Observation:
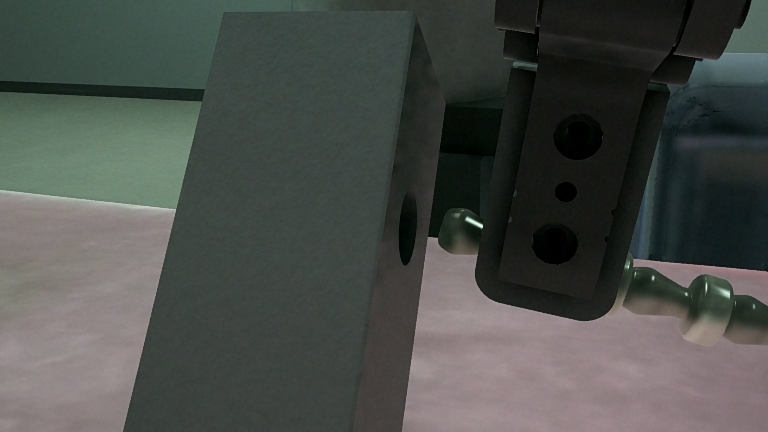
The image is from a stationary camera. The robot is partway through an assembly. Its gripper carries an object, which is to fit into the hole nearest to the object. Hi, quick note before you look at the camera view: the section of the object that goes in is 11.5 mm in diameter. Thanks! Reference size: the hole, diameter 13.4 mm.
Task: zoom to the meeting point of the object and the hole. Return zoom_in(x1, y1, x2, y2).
zoom_in(338, 2, 768, 432)
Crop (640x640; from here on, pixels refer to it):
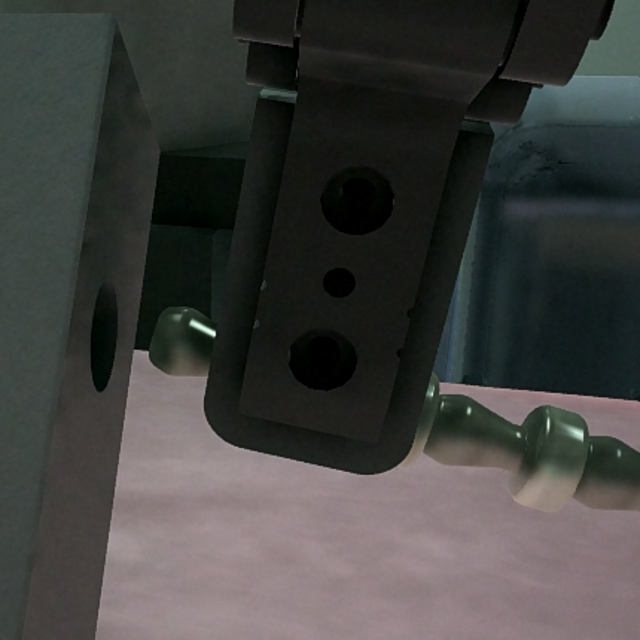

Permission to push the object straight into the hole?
Not yet. Tilt the object's tail end 13° up in the image and 6° toward the camera, pivoting on its leading end. Move the object 1.8 mm toward the camera. Then guide it straight in.
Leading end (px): (154, 334)
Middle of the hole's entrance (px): (104, 335)
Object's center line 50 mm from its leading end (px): (587, 465)
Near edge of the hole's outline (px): (90, 334)
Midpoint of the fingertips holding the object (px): (318, 353)
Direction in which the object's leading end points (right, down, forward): [-0.94, -0.29, 0.16]
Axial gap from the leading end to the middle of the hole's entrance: 5.6 mm
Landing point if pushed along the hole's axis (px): (108, 330)
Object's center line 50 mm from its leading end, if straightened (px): (619, 367)
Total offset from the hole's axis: 1.9 mm
